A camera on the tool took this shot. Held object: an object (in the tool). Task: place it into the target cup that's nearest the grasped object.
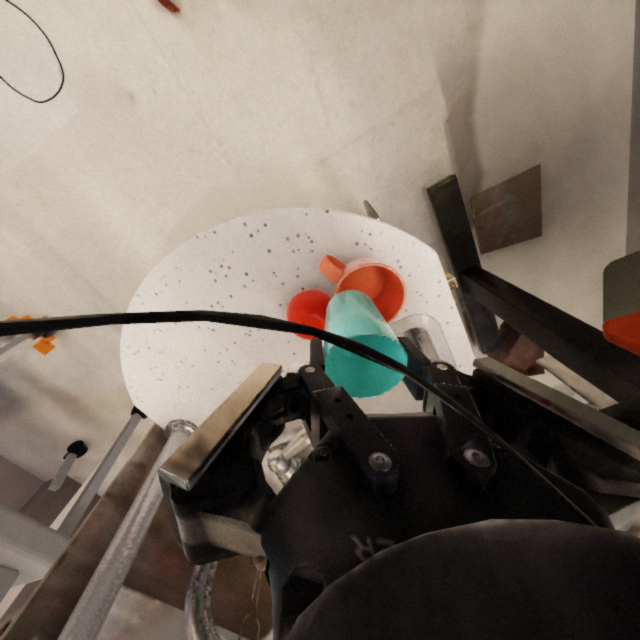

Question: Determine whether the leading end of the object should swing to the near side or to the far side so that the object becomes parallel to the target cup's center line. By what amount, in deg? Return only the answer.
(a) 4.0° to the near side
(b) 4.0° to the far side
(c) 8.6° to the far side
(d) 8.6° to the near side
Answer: b
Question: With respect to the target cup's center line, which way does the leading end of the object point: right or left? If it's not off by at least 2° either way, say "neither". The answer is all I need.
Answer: neither
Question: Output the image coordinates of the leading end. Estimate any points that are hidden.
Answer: (350, 310)
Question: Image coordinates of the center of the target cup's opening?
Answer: (369, 298)
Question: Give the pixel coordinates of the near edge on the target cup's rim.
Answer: (360, 267)
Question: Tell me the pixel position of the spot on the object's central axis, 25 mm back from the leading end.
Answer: (354, 329)
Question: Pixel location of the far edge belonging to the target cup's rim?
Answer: (377, 326)
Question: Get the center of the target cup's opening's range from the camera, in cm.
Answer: 21.4 cm
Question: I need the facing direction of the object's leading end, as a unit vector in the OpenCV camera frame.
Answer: [-0.02, -0.53, 0.85]
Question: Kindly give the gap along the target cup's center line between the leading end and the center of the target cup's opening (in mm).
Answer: 11.1
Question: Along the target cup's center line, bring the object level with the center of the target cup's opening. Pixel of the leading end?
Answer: (348, 304)
